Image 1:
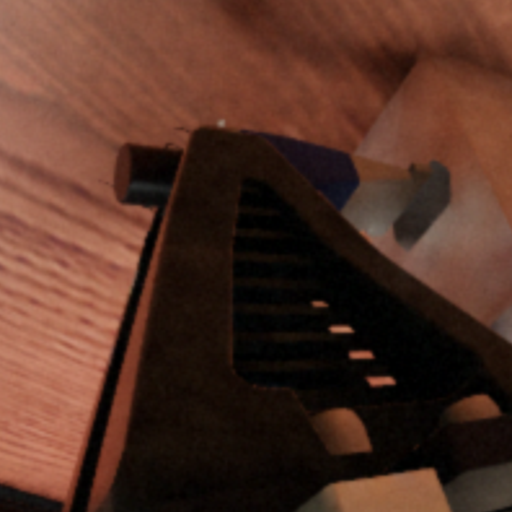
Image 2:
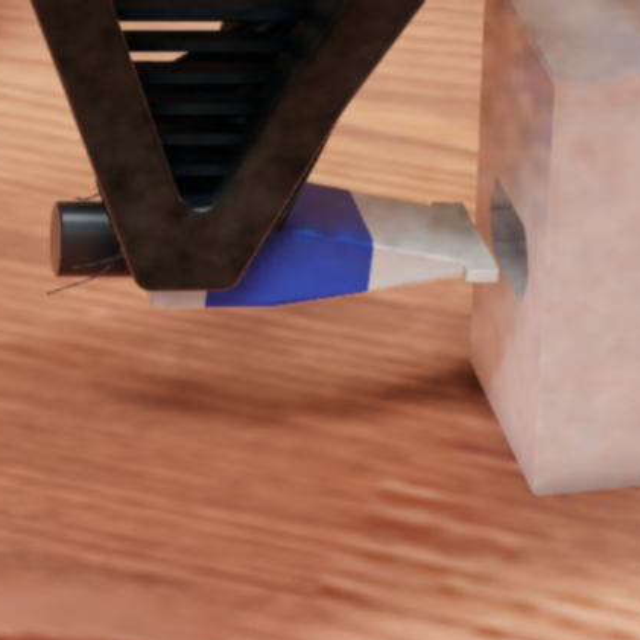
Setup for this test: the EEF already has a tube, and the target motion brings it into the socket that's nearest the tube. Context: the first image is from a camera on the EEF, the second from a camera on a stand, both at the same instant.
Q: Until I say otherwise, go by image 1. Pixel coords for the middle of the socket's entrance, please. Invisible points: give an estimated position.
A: (420, 205)
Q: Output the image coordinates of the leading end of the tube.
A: (406, 201)
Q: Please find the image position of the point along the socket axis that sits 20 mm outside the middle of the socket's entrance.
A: (344, 191)
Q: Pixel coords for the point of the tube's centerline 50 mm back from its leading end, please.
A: (193, 180)
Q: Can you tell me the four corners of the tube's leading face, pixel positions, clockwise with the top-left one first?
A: (430, 163), (434, 172), (383, 236), (380, 228)
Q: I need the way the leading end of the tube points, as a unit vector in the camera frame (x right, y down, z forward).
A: [0.83, 0.13, 0.55]
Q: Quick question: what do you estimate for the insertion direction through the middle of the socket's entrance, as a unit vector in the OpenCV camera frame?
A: [0.85, 0.21, 0.48]
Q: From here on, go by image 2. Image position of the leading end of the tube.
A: (480, 241)
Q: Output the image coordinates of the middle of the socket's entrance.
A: (508, 240)
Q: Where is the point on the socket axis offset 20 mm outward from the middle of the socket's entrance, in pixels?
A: (378, 251)
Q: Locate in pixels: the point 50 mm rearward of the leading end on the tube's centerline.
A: (150, 239)
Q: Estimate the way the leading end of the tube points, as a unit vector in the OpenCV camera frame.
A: [0.97, 0.00, 0.24]
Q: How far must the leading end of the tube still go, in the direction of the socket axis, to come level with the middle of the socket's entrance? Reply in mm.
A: 4.3 mm
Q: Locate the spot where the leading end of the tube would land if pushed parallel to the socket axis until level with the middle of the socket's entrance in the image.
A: (508, 239)
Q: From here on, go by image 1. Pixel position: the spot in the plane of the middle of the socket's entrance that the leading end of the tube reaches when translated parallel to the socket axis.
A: (421, 204)
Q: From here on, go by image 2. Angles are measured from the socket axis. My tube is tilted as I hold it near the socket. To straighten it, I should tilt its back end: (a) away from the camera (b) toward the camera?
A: a
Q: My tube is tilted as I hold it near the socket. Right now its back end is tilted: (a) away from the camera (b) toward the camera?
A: b
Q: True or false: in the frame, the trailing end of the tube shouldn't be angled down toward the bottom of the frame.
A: False
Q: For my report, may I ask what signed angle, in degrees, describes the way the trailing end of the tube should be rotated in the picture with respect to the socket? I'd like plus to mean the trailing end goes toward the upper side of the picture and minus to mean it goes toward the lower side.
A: -5°
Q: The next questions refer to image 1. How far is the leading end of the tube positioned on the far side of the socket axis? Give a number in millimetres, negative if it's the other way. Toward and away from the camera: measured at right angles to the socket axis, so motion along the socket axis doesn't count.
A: -0.3
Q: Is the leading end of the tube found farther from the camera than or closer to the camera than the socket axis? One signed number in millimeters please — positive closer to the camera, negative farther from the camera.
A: 0.3
